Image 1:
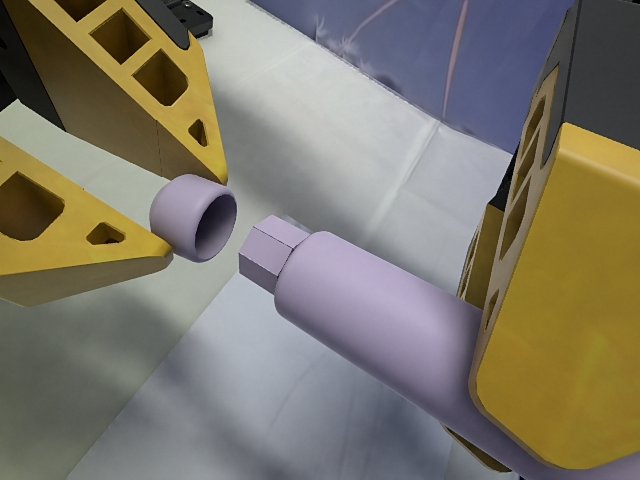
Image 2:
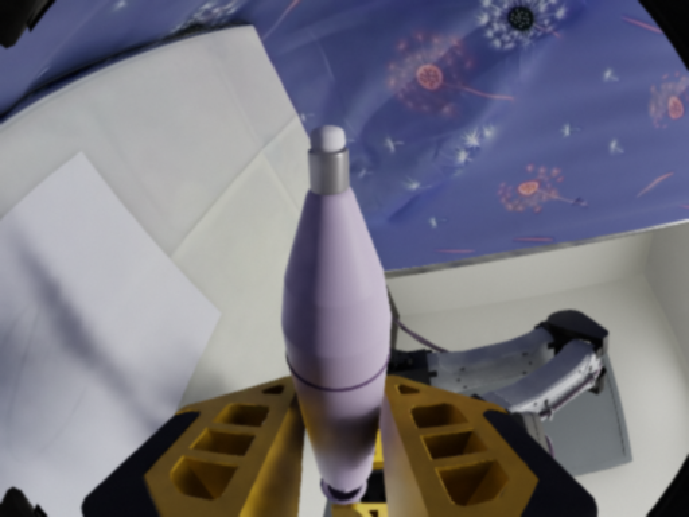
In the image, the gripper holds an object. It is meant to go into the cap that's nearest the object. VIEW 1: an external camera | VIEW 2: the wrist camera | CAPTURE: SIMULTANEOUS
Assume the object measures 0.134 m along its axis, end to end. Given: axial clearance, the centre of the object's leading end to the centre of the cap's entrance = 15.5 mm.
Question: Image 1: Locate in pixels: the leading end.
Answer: (262, 246)

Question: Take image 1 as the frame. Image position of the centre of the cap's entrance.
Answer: (216, 226)

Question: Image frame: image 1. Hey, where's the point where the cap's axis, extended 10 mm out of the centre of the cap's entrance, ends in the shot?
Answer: (249, 240)

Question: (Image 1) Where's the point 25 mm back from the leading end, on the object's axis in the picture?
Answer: (350, 297)

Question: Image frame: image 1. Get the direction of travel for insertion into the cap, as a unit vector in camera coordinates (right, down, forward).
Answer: [-0.91, -0.36, 0.20]

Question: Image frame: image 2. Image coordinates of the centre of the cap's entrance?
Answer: (341, 482)

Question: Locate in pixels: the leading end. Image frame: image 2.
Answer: (345, 475)

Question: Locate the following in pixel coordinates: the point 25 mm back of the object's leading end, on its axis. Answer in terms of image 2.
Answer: (344, 456)

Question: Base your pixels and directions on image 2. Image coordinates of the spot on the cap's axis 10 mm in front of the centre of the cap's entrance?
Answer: (338, 481)

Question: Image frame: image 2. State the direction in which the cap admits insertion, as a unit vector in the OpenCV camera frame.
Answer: [0.16, 0.70, 0.70]

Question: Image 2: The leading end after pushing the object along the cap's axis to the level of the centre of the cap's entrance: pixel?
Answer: (350, 478)

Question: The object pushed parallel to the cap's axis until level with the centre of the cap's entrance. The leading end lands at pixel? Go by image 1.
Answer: (208, 224)

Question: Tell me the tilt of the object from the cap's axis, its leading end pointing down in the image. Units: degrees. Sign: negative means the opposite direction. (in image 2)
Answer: 11

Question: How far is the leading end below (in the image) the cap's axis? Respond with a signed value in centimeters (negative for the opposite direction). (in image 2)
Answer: -0.2

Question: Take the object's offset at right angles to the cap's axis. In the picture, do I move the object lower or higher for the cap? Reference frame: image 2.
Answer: Move it lower in the picture.

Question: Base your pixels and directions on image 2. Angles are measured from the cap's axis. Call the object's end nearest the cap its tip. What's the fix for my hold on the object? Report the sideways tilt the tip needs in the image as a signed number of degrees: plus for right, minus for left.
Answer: 8°

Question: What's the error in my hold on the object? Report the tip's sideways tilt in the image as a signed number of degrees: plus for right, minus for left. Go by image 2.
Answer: -8°
